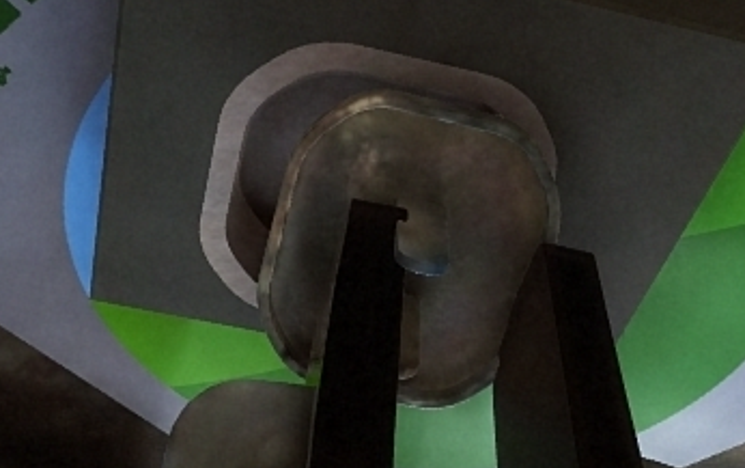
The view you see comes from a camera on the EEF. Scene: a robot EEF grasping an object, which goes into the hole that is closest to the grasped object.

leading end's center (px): (407, 246)
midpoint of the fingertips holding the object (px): (451, 278)
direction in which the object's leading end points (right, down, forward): [0.00, -0.21, 0.98]
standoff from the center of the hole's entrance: 7 mm
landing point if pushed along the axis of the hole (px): (408, 206)
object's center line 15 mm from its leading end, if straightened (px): (403, 348)
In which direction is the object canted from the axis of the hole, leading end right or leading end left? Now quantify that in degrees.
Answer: 0 degrees
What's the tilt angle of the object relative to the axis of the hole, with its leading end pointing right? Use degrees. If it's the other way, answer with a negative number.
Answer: 0
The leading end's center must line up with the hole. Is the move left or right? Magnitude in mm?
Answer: left, 5 mm
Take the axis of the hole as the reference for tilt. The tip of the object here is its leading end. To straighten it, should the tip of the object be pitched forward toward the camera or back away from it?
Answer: The tip should be pitched forward toward the camera.
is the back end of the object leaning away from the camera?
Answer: no
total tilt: 20 degrees
